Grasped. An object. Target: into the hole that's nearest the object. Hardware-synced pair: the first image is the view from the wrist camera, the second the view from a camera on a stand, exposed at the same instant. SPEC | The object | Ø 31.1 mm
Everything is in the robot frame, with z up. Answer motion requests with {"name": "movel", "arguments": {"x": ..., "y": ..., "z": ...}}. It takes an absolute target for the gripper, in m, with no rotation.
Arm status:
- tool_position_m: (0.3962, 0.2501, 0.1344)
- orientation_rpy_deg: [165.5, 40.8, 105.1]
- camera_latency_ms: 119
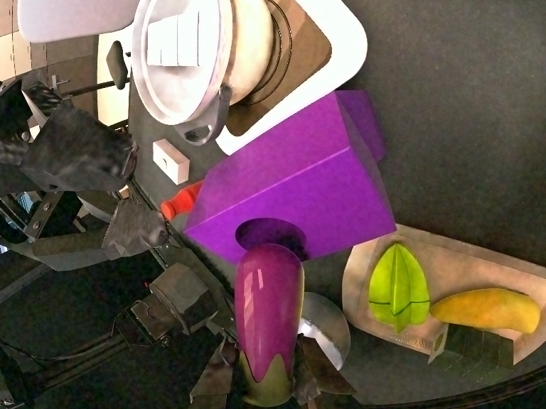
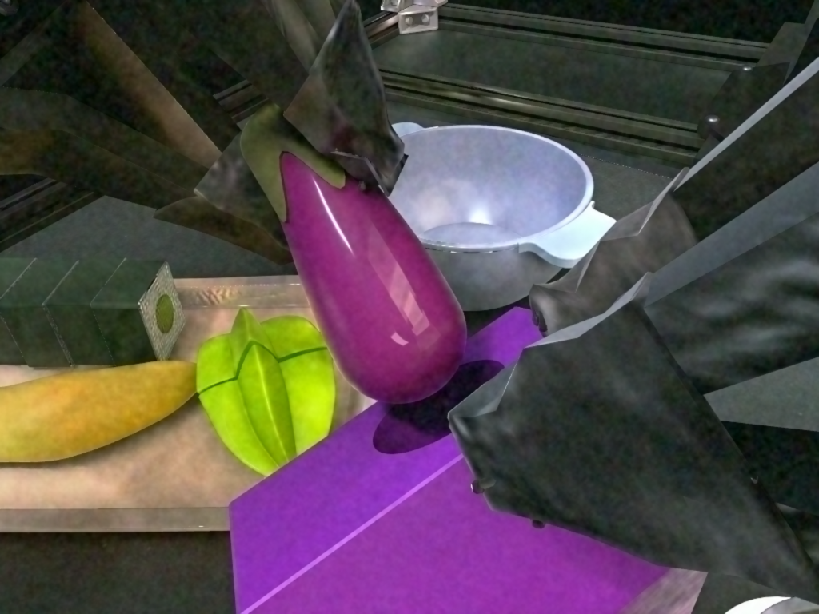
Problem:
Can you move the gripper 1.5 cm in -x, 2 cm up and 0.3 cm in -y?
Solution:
{"name": "movel", "arguments": {"x": 0.3812, "y": 0.2471, "z": 0.1544}}
